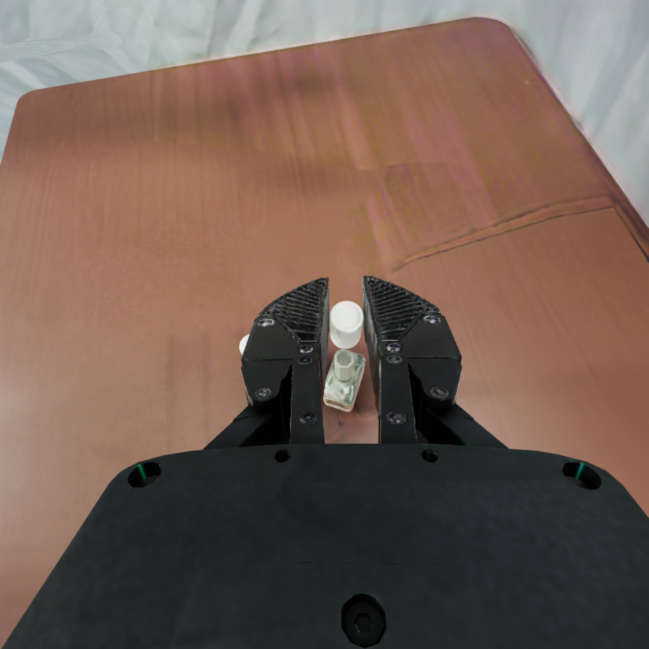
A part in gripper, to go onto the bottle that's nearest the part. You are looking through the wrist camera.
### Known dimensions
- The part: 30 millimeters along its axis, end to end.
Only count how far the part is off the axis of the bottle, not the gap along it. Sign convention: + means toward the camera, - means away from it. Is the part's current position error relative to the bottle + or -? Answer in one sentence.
The error is -.

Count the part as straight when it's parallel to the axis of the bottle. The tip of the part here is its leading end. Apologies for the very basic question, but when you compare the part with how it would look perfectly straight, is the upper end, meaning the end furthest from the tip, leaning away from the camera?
No
